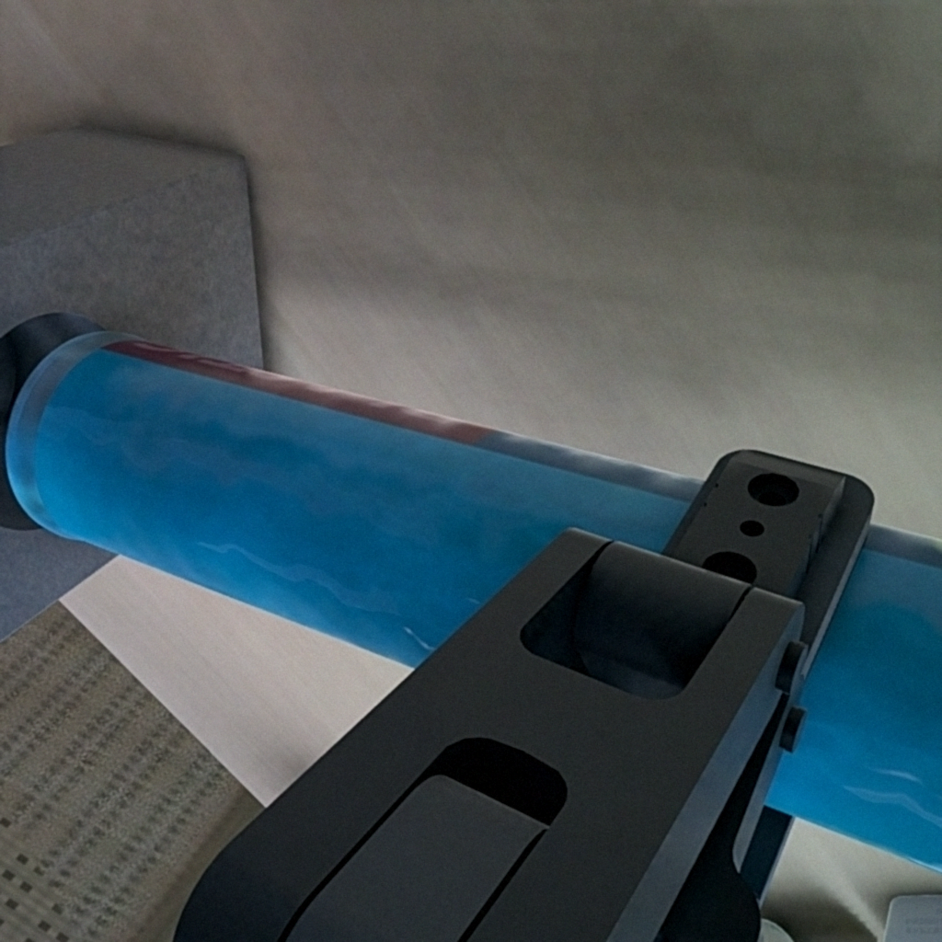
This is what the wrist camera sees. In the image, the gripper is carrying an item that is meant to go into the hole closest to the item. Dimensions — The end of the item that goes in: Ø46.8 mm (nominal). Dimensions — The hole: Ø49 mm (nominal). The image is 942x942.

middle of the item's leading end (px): [93, 433]
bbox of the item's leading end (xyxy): [1, 330, 170, 533]
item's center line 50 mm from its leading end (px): [266, 487]
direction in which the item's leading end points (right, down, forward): [-0.86, -0.24, 0.45]
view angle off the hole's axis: 46°
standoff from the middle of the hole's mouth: 7 mm
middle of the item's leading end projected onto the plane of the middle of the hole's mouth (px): [71, 426]
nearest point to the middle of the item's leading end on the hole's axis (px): [73, 430]
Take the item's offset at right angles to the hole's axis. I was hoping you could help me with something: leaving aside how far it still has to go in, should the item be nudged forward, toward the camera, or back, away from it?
forward
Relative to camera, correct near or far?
Near
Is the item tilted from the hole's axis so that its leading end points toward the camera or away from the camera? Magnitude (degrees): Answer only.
away, 5°
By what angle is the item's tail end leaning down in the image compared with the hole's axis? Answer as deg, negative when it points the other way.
-1
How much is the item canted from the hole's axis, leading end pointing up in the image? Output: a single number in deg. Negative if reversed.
-1
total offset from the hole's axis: 6 mm
